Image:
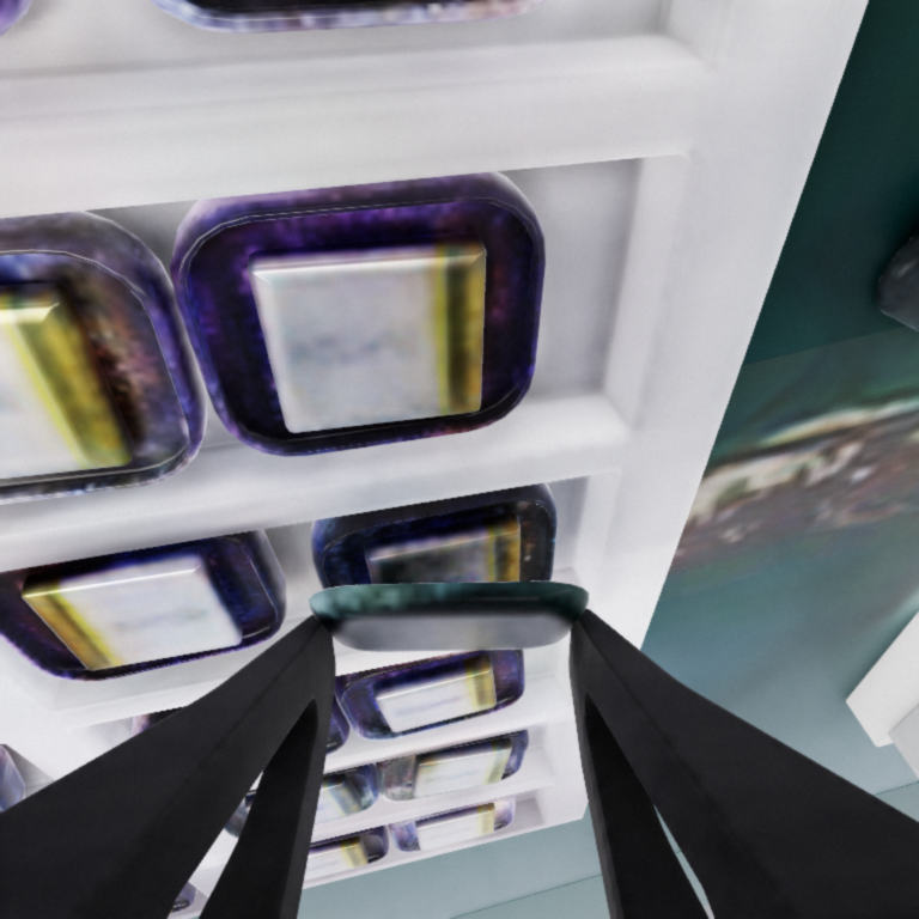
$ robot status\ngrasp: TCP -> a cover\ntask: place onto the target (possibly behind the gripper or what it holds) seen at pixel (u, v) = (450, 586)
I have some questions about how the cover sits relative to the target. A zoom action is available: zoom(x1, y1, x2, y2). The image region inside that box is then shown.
zoom(160, 300, 620, 760)
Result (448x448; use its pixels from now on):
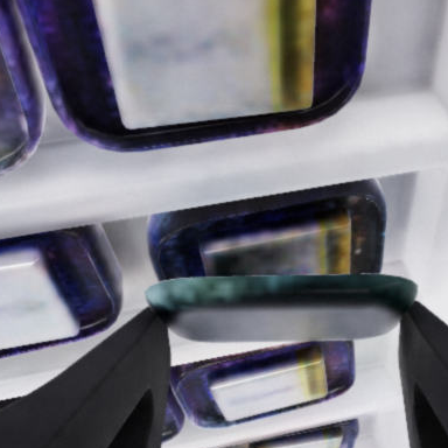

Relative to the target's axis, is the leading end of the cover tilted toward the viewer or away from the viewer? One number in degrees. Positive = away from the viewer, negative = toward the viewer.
-18

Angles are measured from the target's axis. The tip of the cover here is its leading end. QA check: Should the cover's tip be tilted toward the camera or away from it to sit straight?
The tip should be tilted 18° away from the camera.

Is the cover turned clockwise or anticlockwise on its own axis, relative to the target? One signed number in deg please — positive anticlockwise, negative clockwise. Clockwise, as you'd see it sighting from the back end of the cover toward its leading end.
0

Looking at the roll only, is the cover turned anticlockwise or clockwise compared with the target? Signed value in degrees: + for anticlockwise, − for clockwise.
0

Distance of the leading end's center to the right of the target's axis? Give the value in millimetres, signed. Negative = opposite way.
-1.1

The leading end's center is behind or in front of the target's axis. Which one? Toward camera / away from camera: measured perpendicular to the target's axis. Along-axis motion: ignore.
In front

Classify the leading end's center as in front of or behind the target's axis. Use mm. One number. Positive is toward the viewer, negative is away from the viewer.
6.2

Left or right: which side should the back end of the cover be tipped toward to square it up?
Right

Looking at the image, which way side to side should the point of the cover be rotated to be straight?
Left
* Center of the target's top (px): (282, 279)
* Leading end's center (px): (282, 304)
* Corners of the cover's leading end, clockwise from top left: (131, 278), (428, 271), (394, 323), (175, 327)
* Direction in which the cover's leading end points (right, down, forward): [-0.02, -0.89, 0.45]
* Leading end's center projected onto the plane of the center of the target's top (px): (273, 262)
